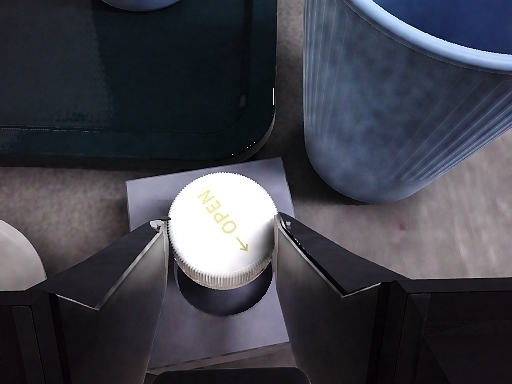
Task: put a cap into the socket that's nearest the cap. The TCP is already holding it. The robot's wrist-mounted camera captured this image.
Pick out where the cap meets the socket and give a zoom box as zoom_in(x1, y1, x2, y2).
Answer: zoom_in(130, 150, 330, 350)
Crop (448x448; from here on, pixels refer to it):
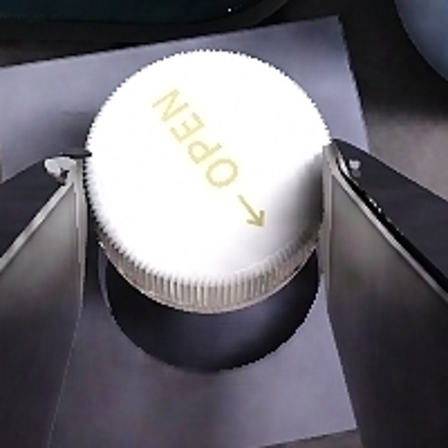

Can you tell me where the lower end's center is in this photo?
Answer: (210, 199)

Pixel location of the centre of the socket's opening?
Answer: (210, 257)

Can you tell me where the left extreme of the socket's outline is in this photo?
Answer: (98, 256)

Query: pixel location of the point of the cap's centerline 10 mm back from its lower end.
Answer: (209, 175)

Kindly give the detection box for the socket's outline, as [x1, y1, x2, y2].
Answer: [98, 151, 322, 370]

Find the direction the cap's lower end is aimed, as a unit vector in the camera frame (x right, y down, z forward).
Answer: [-0.05, 0.38, 0.92]

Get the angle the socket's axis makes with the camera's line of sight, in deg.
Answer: 14

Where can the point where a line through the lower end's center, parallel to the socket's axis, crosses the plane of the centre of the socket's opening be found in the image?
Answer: (213, 227)

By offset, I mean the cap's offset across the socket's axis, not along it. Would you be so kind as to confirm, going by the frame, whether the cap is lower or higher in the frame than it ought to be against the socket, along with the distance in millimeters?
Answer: Higher, 4.3 mm

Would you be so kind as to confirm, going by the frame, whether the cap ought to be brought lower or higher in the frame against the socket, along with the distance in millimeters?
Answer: Lower, 4.3 mm

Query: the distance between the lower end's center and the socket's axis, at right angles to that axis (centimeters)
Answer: 0.43
